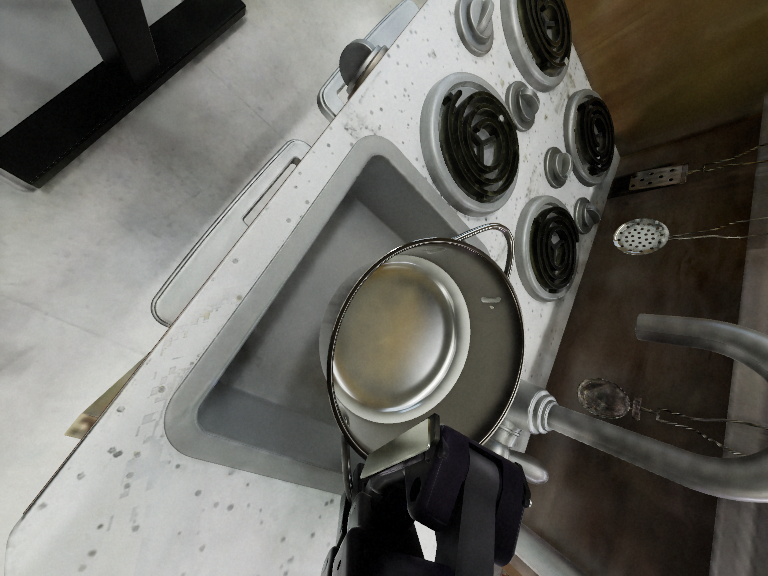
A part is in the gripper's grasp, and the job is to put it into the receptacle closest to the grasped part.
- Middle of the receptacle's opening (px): (381, 320)
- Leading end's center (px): (395, 334)
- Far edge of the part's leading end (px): (448, 349)
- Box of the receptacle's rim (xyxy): [184, 146, 486, 487]
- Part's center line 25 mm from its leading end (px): (411, 341)
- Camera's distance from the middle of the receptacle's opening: 21.5 cm
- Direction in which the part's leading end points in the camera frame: [-0.40, -0.02, 0.91]
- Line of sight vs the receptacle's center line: 32°
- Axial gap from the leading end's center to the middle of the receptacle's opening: 15.3 mm
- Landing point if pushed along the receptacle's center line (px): (384, 331)
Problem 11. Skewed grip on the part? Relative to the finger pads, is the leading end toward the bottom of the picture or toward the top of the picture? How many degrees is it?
0°
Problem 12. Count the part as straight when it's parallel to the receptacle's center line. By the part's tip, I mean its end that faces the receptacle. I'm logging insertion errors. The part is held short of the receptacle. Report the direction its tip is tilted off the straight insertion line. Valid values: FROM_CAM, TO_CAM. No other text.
FROM_CAM
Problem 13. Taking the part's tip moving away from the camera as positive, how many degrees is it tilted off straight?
7°
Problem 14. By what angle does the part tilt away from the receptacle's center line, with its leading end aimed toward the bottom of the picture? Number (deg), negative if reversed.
-3
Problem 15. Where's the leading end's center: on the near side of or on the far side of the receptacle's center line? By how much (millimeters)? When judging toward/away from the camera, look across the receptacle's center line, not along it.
Far side, 5.2 mm
